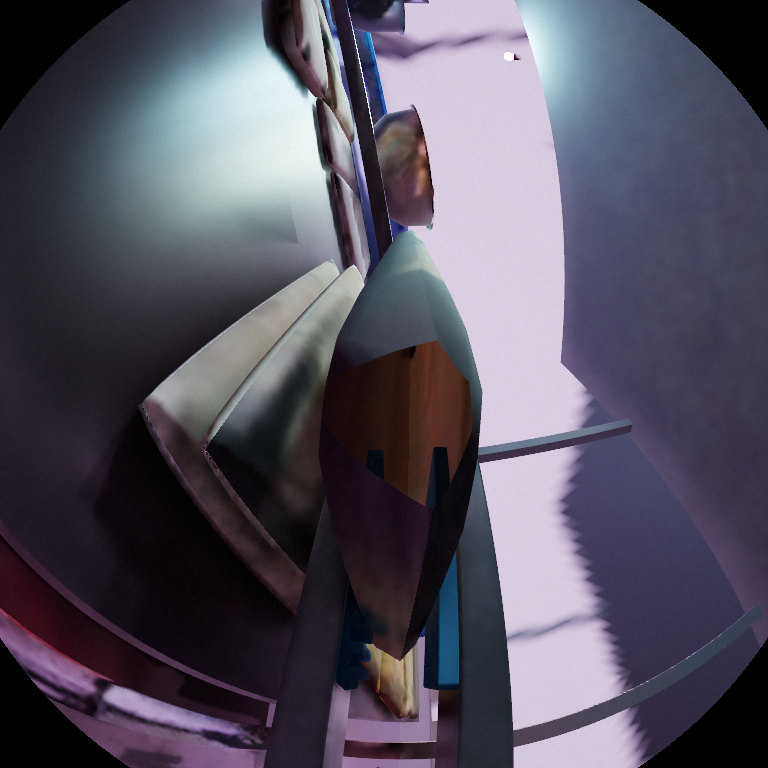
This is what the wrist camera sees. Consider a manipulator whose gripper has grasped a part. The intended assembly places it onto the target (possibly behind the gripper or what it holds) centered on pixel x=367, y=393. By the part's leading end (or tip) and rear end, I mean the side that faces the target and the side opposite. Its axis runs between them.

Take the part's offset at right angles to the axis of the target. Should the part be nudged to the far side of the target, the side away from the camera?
Yes

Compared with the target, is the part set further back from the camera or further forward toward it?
Further forward

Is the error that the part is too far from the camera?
No

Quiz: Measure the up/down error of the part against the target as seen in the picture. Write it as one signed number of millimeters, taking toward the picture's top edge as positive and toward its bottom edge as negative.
+11.4 mm

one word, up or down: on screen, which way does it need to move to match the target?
down

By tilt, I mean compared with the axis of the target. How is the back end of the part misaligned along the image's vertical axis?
Tilted down
